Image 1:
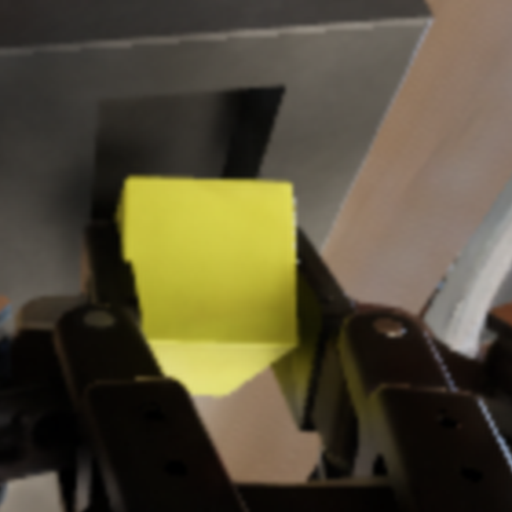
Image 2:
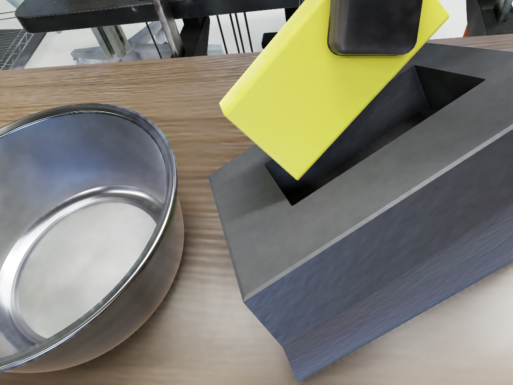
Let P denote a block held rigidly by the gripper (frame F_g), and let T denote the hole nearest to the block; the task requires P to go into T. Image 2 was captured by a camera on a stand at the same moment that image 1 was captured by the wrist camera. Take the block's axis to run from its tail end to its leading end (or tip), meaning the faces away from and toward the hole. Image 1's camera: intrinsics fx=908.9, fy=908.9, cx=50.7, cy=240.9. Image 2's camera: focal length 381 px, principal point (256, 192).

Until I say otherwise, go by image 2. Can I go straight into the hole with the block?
Not yet. Tilt the block's tail end 17° to the right and 3° toward the viewer, pivoting on its leading end. Then slide it straight in.
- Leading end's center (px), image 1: (182, 231)
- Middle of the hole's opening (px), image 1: (172, 197)
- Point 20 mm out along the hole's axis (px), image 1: (190, 277)
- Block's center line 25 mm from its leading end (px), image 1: (184, 352)
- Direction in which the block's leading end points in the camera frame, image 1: [0.02, -0.95, 0.31]
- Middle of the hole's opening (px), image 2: (359, 127)
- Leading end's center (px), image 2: (352, 98)
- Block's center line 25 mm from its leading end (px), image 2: (296, 39)
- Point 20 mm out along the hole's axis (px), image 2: (334, 73)
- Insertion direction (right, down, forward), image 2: [0.51, 0.73, 0.46]
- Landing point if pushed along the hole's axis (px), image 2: (364, 124)
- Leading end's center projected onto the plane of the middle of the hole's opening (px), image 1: (173, 191)
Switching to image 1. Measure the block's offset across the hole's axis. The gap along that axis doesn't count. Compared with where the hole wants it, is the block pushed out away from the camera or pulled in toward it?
Pulled in
